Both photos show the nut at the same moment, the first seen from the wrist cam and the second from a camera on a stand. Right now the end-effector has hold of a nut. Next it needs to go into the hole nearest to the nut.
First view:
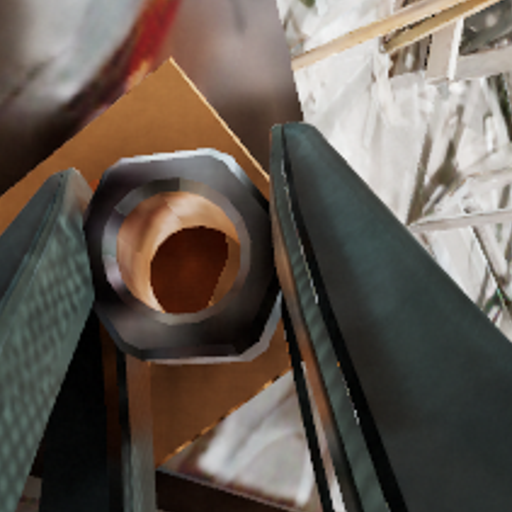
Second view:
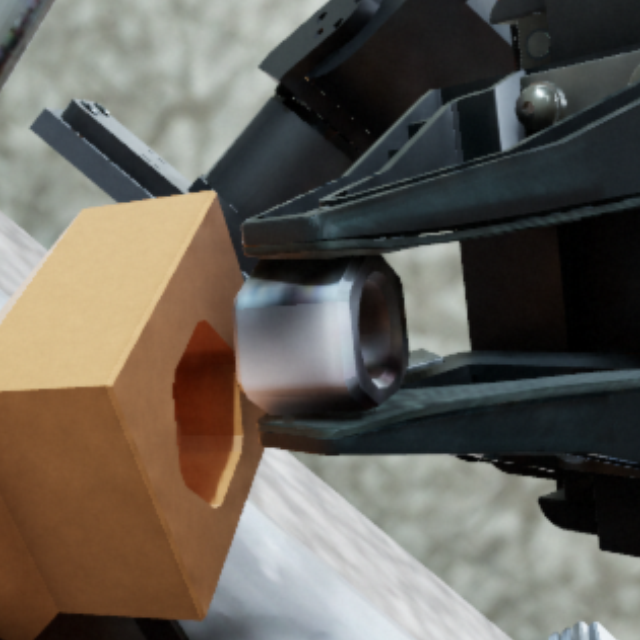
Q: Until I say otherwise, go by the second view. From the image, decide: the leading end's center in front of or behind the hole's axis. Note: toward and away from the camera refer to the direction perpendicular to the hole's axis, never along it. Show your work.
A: The second view: leading end at (267, 336), hole at (210, 413)
The first view: leading end at (201, 277), hole at (138, 254)
Let g be the gap along the axis, d the offset away from the second view's camera, and s the offset downward in the second view
s ≈ -9.9 mm
In the second view it looks 8.0 mm out along the axis: 0.93 g + 0.38 d + 0.01 s = 8.0
In the first view it looks -0.1 mm across the axis (down is positive): 0.93 d + 0.36 s = -0.1
Solving: g = 7.2 mm, d = 3.7 mm
Final answer: Behind

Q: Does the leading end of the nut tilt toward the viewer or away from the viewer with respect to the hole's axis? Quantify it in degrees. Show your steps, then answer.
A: Leading end at (267, 336)
10 mm back along its center line: (338, 331)
If it were straight, that would be at (341, 330)
The difference has a component of 2.7 px toward the viewer
At about 2.14 px/mm, that's 2.7 / 2.14 = 1.3 mm
Its tail end leans asin(1.3 / 10) = 7° that way, so its leading end points away from the viewer
Final answer: 7° away

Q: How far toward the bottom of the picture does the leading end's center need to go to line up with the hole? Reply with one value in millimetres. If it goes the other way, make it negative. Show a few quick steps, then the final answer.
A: Leading end at (267, 336), hole at (210, 413)
Gap along the axis ≈ 7.3 mm
Pushed straight in, it lands at (216, 339)
Its miss has a component of 73.1 px toward the top of the picture
Scale that way ≈ 7.4 px/mm
Offset = 73.1 / 7.4 = 9.9 mm
Final answer: 9.9

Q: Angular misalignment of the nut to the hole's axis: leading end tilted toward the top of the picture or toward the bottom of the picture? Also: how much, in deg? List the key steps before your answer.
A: Leading end at (267, 336)
10 mm back along its center line: (338, 331)
If it were straight, that would be at (341, 330)
The difference has a component of 1.2 px toward the bottom of the picture
At about 7.75 px/mm, that's 1.2 / 7.75 = 0.2 mm
Its tail end leans asin(0.2 / 10) = 1° that way, so its leading end points toward the top of the picture
Final answer: 1° up
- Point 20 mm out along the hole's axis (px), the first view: (89, 236)
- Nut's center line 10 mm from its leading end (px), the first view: (185, 260)
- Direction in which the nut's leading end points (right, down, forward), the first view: [0.21, 0.22, 0.95]
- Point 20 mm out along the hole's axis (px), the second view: (360, 407)
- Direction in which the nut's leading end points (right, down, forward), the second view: [-0.80, 0.07, 0.59]
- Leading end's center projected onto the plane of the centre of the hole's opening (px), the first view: (209, 280)

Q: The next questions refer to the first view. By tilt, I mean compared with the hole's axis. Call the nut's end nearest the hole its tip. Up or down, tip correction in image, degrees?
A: Up 7°

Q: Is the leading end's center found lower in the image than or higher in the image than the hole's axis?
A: Lower

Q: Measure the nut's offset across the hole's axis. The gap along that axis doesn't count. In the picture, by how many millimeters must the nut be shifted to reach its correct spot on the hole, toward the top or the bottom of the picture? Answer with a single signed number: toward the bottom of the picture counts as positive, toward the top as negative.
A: -3.7 mm
